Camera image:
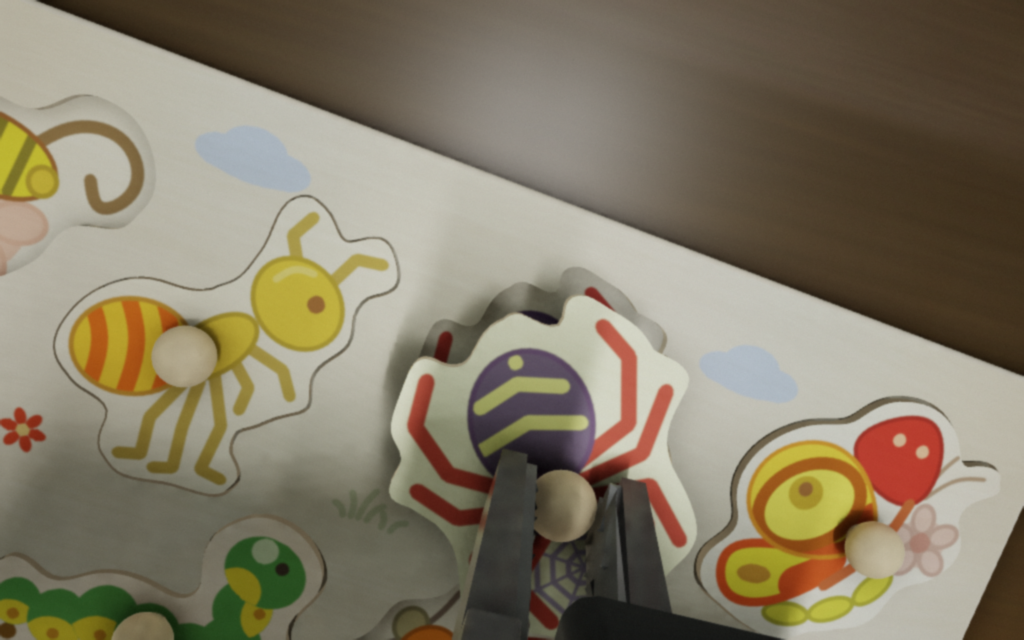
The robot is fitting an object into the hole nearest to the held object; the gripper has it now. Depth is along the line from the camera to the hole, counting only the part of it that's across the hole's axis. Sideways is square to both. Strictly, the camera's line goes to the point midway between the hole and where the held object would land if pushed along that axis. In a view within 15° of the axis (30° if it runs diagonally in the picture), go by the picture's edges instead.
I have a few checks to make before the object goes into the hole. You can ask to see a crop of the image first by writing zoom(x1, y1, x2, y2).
zoom(320, 50, 910, 640)
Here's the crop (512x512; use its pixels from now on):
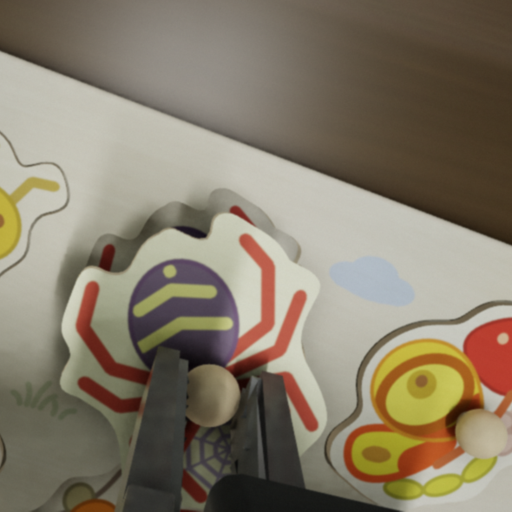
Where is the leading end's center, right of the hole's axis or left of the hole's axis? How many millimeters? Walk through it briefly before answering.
Leading end at x=200, y=361, hole at x=200, y=317
Gap along the axis ≈ 29.8 mm
Pushed straight in, it lands at x=185, y=324
Its miss has a component of 16.4 px left
Scale that way ≈ 3.9 px/mm
Offset = 16.4 / 3.9 = 4.2 mm
Answer: left, 4.2 mm
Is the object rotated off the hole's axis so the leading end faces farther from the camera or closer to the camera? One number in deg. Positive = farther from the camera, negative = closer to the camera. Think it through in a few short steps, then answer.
If it were straight, the object would be seen about 20° from end-on
It's seen about 17° from end-on
Its tail end leans 20 - 17 = 3° closer to the camera, so its leading end points farther from the camera
Answer: 3
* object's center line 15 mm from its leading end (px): x=208, y=382
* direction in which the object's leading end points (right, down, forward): [-0.06, -0.11, 0.99]
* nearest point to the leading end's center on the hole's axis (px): x=218, y=353
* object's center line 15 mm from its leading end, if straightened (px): x=210, y=385
